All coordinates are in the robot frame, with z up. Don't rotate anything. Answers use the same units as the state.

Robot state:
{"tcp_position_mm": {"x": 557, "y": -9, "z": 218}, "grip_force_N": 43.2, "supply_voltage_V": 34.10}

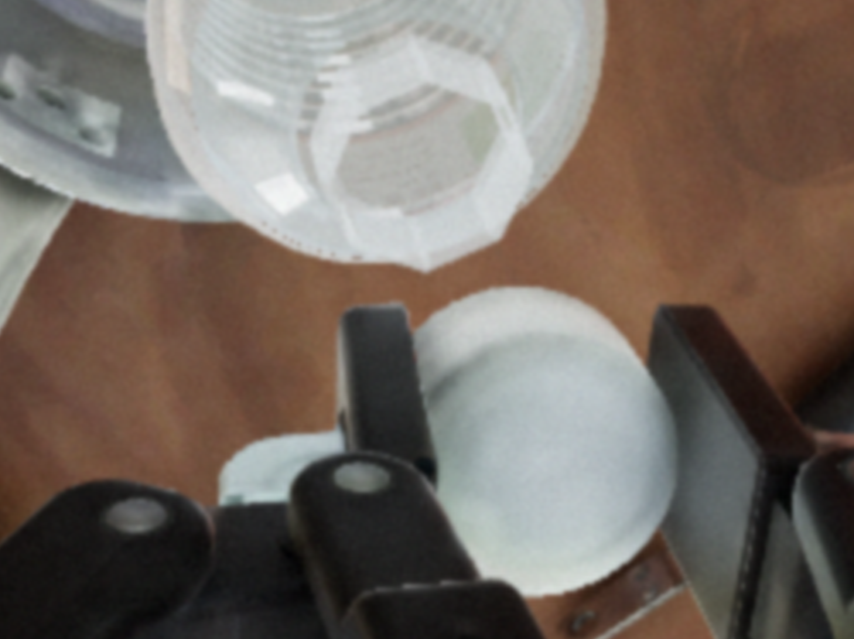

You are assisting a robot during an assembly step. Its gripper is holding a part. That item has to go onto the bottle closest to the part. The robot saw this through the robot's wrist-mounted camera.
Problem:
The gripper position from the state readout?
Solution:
{"x": 557, "y": -9, "z": 218}

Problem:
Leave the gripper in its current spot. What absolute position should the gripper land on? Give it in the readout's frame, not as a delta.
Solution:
{"x": 557, "y": -9, "z": 218}
